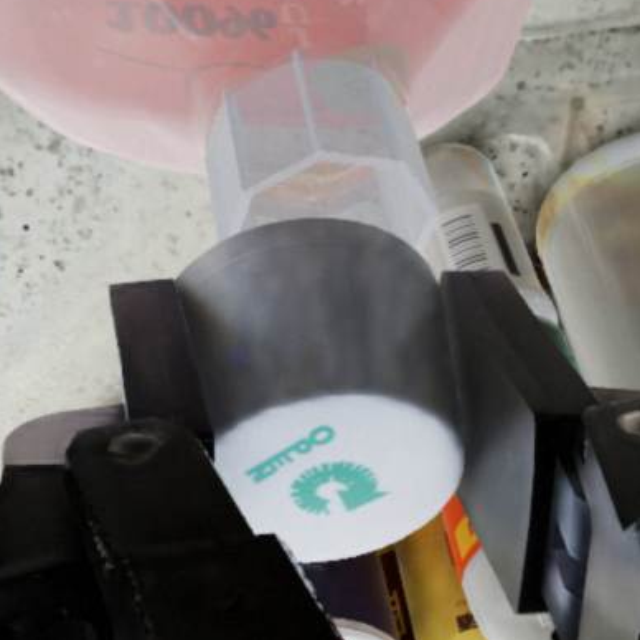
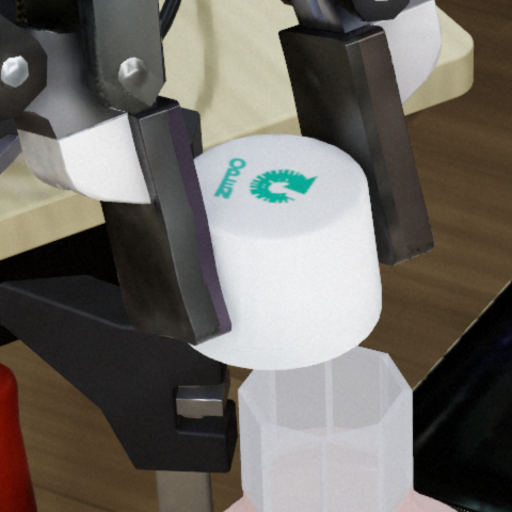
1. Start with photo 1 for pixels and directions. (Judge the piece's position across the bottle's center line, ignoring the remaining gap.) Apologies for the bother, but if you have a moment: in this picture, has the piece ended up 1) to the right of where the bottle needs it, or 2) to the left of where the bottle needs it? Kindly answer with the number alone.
2
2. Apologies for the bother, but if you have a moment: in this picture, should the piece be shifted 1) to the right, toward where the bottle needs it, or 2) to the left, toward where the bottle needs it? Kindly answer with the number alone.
1
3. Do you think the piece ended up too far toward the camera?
Yes
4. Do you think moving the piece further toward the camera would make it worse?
Yes
